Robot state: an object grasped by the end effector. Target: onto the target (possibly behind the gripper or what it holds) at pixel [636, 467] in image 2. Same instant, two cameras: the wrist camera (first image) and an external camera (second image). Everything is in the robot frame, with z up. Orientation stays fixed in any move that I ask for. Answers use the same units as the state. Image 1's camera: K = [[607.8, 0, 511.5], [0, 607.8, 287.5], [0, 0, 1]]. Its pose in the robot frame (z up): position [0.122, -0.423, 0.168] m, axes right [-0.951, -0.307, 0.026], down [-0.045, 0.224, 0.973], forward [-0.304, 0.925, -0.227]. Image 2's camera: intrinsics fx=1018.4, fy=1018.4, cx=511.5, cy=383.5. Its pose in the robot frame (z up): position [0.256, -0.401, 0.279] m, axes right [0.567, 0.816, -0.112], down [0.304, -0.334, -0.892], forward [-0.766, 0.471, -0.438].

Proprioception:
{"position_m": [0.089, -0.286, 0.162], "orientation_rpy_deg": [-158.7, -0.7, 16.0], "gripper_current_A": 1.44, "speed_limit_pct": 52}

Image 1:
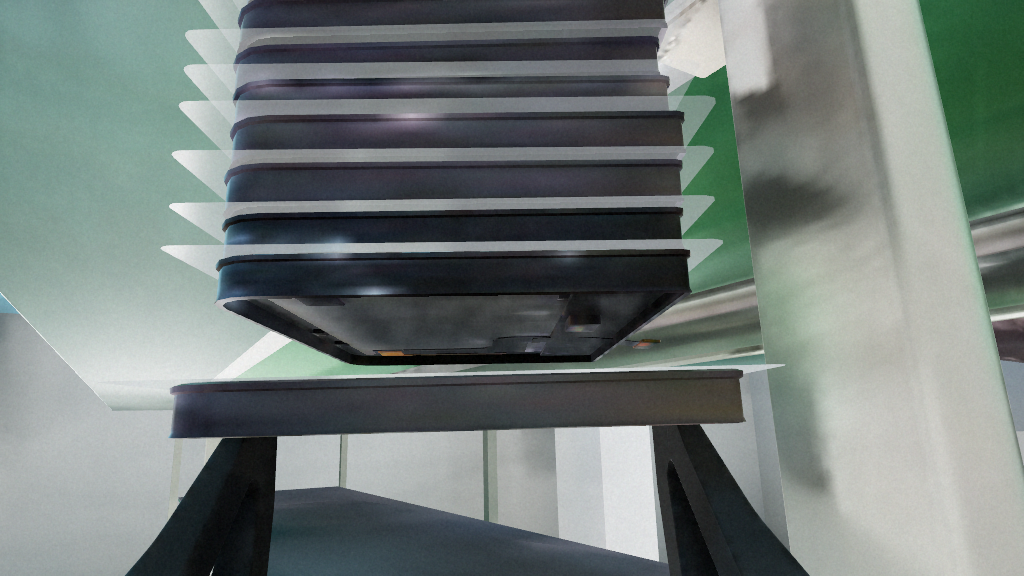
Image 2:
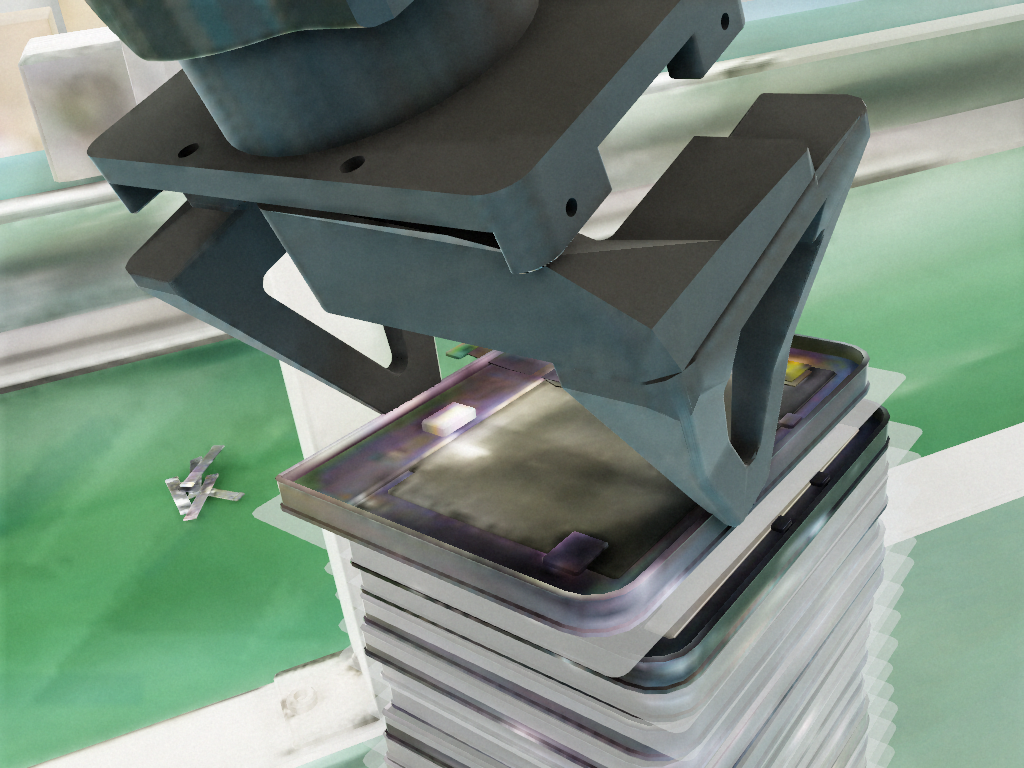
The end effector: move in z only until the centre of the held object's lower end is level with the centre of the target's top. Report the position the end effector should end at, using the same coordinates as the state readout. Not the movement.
[0.089, -0.286, 0.147]
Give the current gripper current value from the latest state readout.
1.44 A
